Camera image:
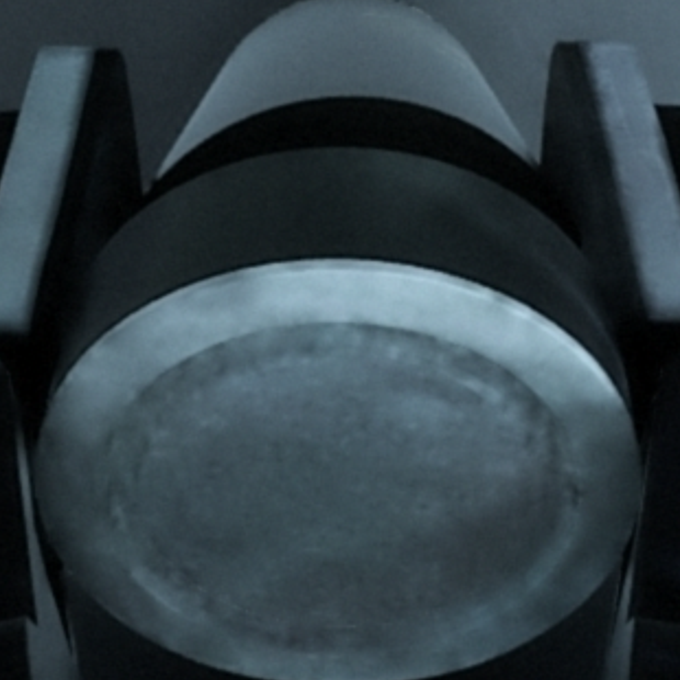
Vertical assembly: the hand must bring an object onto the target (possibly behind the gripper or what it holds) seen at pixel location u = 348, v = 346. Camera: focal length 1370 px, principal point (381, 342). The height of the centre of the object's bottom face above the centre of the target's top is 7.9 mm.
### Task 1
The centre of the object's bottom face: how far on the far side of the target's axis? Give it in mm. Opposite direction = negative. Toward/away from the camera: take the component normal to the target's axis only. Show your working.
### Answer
Leading end at (341, 379), target at (348, 346)
Gap along the axis ≈ 7.9 mm
Pushed straight on, it lands at (343, 344)
Its miss has a component of 1.3 px nearer to the camera
Scale that way ≈ 11.79 px/mm
Offset = 1.3 / 11.79 = 0.1 mm
Answer: -0.1

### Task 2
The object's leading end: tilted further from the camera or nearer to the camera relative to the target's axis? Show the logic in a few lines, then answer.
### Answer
If it were straight, the object would be seen about 21° from end-on
It's seen about 42° from end-on
Its rear end leans 42 - 21 = 21° further from the camera, so its leading end points nearer to the camera
Answer: nearer
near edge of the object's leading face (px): (348, 144)
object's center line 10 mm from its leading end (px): (338, 476)
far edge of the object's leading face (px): (336, 560)
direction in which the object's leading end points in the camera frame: [0.00, -0.65, 0.76]
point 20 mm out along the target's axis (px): (345, 446)
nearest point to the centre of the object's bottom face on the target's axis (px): (347, 381)
